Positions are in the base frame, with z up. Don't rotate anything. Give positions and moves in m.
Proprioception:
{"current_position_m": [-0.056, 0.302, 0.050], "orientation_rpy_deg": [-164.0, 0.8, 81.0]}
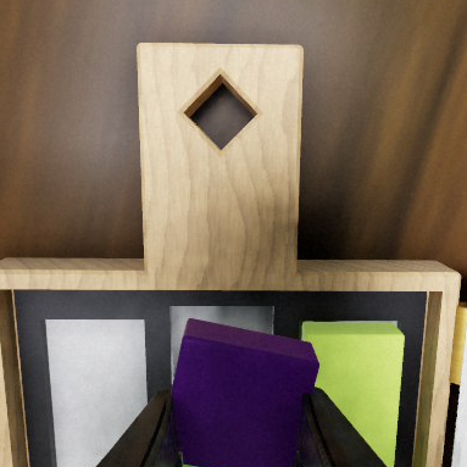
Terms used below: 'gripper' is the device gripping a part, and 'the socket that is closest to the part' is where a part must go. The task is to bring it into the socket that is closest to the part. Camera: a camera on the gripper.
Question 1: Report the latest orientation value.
[-164.0, 0.8, 81.0]
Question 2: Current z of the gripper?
0.050
